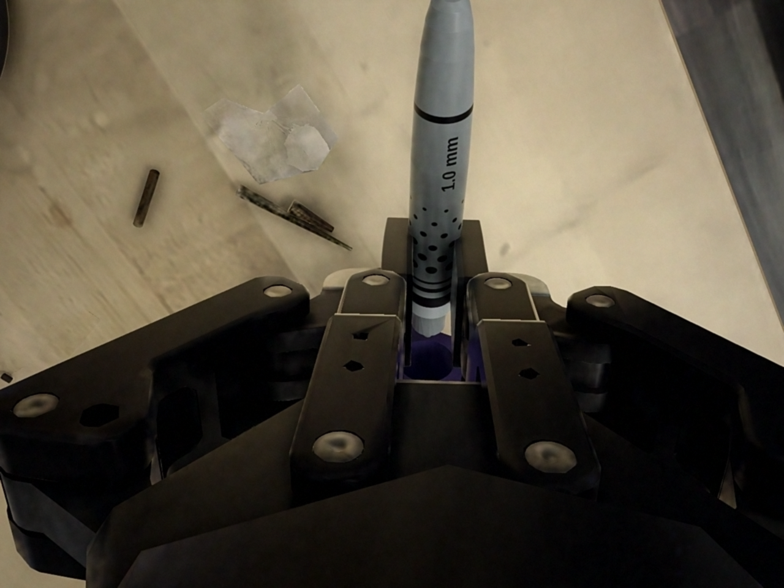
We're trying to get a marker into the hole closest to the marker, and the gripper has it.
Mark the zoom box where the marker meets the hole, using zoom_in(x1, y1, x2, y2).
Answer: zoom_in(290, 160, 570, 440)
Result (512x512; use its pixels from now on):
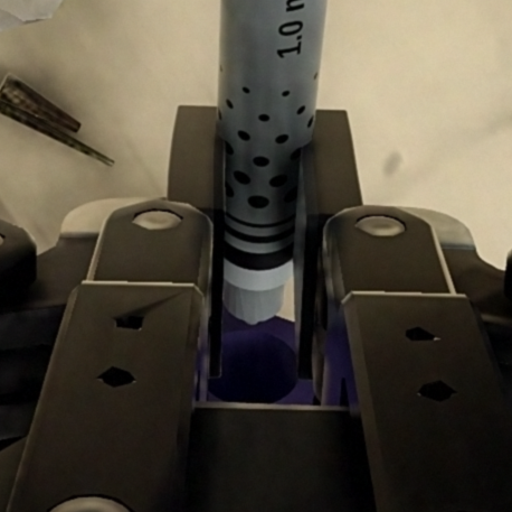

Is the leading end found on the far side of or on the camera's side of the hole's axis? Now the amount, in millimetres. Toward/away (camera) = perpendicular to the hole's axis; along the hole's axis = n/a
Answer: Far side, 7.7 mm

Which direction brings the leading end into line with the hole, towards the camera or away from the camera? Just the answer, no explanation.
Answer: Towards

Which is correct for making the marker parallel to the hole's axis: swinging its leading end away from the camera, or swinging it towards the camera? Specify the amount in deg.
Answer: Towards, 11°

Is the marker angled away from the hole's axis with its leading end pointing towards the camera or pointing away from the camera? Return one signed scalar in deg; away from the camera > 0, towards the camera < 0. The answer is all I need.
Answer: 11
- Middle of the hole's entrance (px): (248, 367)
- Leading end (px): (251, 320)
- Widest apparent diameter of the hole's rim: 103 px
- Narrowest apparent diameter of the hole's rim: 76 px
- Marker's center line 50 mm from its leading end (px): (266, 95)
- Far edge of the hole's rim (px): (251, 330)
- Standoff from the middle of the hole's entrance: 2.3 mm
